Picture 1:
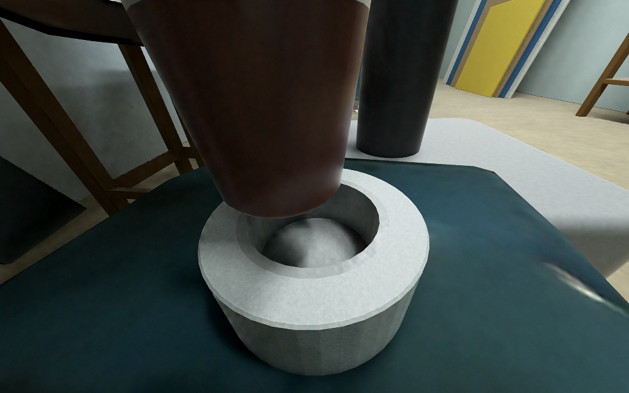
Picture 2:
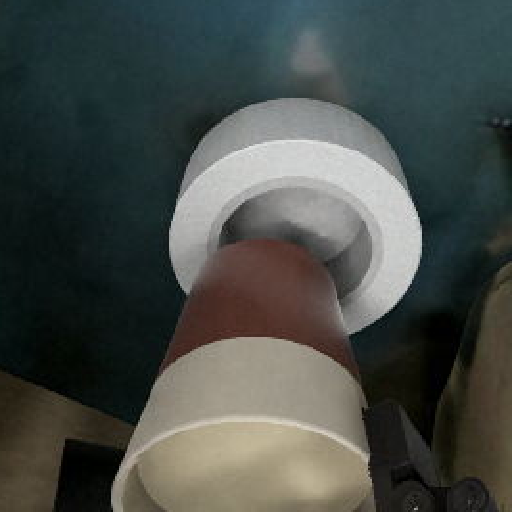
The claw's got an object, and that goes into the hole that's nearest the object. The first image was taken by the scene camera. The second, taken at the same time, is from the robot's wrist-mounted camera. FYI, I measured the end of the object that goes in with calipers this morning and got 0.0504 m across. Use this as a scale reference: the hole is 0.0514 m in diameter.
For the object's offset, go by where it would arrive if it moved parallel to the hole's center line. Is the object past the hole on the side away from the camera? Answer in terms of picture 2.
Yes
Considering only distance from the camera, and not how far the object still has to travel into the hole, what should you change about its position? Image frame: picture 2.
Move it closer to the camera
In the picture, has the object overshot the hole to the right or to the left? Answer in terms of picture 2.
It has overshot to the left.
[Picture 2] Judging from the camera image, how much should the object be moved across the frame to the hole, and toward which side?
10.0 mm toward the right
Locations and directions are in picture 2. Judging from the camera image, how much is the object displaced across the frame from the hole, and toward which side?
10.0 mm toward the left
